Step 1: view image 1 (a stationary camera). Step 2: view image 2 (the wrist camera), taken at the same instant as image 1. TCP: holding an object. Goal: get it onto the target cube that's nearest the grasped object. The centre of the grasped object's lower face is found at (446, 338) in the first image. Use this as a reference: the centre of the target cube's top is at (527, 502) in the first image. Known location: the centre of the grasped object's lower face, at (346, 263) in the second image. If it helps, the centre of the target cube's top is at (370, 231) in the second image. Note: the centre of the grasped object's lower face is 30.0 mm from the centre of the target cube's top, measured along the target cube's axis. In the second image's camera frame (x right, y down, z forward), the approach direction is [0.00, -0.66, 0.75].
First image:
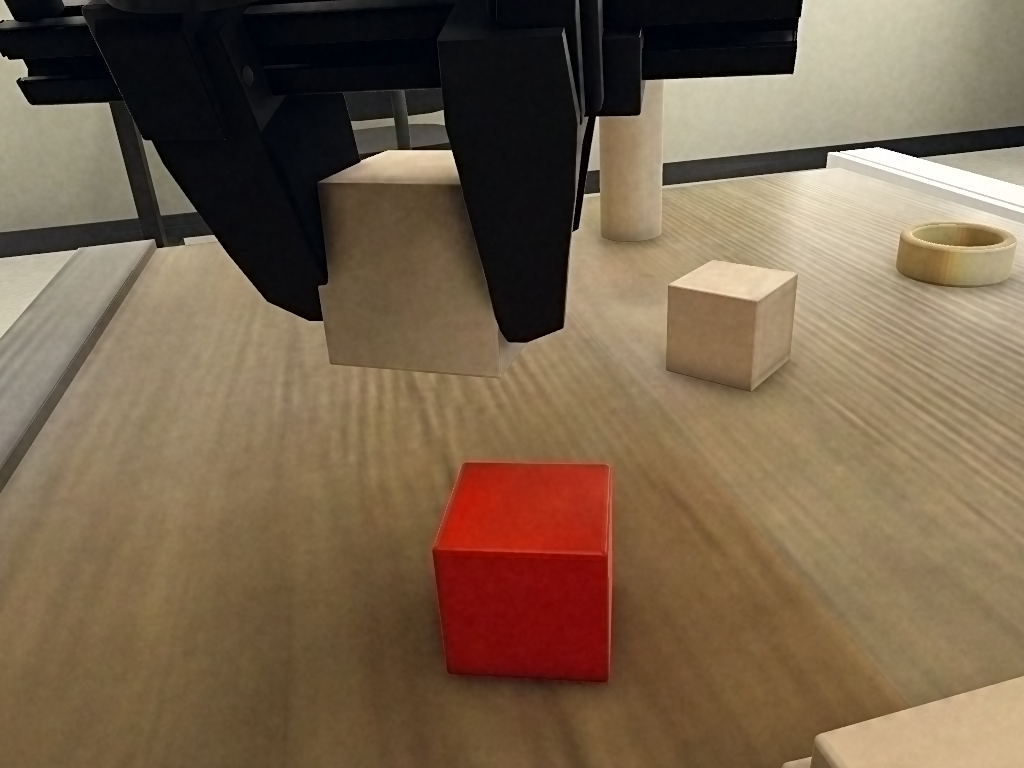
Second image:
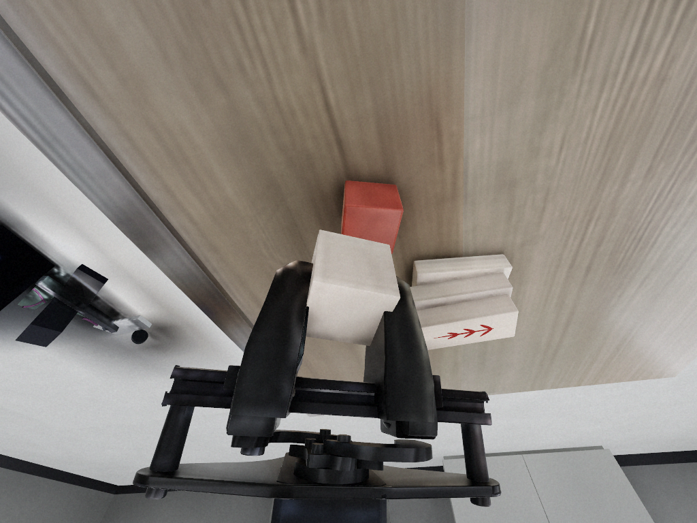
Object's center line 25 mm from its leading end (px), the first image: (433, 188)
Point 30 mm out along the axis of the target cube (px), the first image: (517, 346)
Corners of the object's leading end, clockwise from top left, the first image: (328, 365), (403, 306), (550, 315), (500, 380)
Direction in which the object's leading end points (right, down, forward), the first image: [0.05, 0.91, 0.41]
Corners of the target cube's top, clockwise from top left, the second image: (344, 204), (404, 209), (392, 255), (340, 251)
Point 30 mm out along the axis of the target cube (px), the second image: (374, 271)
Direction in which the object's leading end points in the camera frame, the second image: [-0.01, -0.64, 0.77]
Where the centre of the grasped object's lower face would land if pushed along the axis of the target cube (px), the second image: (346, 224)
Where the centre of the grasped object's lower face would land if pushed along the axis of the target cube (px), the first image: (461, 490)
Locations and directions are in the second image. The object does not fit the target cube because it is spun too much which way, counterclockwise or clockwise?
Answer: clockwise
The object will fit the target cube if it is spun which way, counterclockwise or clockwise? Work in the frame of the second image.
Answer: counterclockwise
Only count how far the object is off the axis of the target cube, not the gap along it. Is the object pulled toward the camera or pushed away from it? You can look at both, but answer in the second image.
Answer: pulled
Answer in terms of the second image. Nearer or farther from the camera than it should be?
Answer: nearer
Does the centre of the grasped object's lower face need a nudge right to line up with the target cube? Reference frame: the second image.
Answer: Yes
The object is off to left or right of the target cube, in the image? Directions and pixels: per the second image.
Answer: Left
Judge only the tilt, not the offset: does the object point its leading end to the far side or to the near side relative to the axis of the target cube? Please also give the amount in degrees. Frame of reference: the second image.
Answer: Far side, 1°
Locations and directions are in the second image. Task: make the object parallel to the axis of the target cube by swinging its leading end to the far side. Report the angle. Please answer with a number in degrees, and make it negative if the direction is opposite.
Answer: -1
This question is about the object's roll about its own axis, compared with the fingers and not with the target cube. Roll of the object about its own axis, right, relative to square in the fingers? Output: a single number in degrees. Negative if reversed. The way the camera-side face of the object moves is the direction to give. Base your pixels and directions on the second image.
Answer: 6
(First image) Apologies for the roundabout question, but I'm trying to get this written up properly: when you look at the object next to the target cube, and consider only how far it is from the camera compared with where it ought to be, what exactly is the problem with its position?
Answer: It's too far from the camera
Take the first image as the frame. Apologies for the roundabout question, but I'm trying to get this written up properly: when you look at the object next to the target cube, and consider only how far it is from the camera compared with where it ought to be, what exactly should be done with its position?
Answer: Move it closer to the camera
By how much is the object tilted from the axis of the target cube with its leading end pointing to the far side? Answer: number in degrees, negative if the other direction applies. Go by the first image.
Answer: -1
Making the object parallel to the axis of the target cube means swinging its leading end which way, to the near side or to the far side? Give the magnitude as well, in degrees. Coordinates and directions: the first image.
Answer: Far side, 1°
